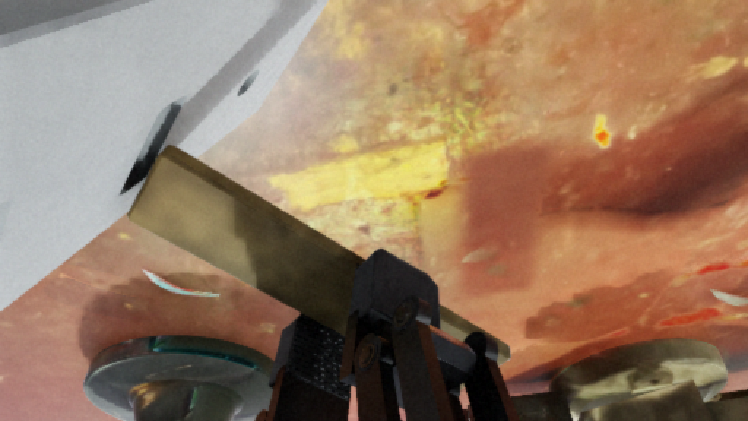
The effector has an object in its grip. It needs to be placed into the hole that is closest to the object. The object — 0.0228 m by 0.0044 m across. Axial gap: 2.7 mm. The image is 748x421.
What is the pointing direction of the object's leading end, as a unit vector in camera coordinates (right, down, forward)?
[-0.81, -0.51, -0.30]
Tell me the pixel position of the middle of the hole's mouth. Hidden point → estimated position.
(152, 147)
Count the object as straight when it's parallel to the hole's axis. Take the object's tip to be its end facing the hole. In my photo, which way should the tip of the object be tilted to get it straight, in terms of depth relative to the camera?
Away from the camera
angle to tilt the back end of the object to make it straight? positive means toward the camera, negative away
+8°
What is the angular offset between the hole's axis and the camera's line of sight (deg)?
76
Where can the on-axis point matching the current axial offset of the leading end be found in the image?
(162, 156)
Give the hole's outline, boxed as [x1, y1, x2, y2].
[117, 92, 189, 198]
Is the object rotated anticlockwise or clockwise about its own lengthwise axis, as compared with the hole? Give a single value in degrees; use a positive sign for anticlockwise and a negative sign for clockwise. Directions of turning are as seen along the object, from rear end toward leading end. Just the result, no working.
-3
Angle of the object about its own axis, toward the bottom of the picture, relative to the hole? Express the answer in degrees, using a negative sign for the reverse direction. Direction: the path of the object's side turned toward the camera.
-3
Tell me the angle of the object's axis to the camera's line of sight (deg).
85
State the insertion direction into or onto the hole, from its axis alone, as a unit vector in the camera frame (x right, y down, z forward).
[-0.77, -0.63, -0.13]
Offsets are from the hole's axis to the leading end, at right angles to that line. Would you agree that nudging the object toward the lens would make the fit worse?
No
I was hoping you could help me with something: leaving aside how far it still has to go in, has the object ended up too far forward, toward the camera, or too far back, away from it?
back
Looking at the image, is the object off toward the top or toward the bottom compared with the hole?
It's off toward the bottom of the image.
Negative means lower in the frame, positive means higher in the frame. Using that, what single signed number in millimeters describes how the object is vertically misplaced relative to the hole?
-6 mm
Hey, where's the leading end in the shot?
(145, 181)
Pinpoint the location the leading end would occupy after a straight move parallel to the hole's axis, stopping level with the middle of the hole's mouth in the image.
(135, 173)
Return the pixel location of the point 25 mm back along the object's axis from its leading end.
(248, 240)
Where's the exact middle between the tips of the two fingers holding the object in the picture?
(356, 293)
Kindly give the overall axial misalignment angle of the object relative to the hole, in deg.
12
